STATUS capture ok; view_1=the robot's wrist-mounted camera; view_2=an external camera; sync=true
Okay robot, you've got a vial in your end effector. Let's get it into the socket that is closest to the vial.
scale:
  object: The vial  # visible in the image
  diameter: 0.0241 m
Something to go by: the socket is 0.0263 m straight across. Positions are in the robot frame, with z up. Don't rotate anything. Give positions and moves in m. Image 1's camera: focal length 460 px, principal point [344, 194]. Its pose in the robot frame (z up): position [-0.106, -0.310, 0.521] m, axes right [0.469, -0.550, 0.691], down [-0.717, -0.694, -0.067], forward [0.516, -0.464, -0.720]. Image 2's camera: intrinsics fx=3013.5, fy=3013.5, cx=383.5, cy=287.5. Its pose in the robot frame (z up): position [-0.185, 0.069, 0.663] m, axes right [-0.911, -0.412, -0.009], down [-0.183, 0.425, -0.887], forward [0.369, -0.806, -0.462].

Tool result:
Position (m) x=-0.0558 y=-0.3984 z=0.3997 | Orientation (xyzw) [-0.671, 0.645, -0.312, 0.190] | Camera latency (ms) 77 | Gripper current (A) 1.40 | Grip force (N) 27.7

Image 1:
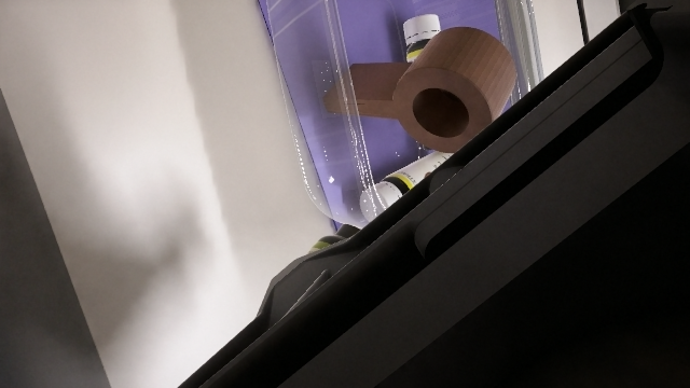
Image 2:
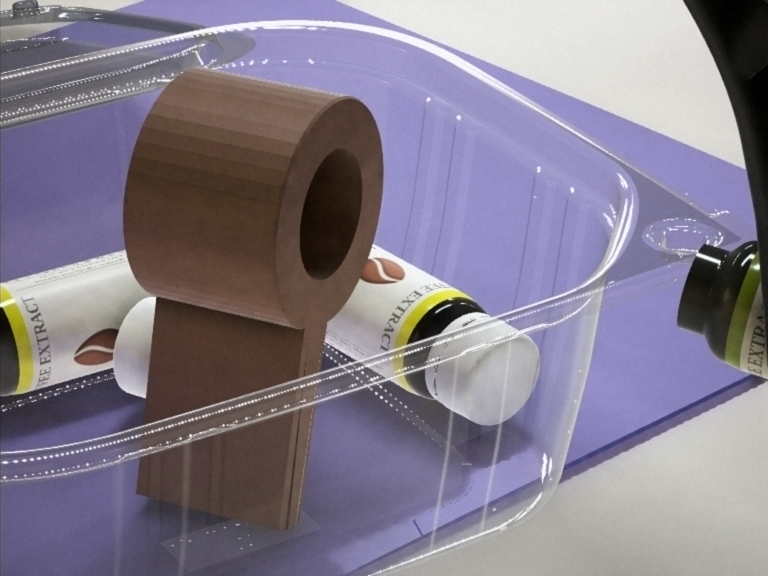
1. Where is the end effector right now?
x=-0.0558 y=-0.3984 z=0.3997
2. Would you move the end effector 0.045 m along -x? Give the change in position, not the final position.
x=-0.0450 y=0.0000 z=0.0000
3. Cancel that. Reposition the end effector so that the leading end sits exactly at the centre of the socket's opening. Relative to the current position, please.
x=0.0747 y=-0.0041 z=-0.0017
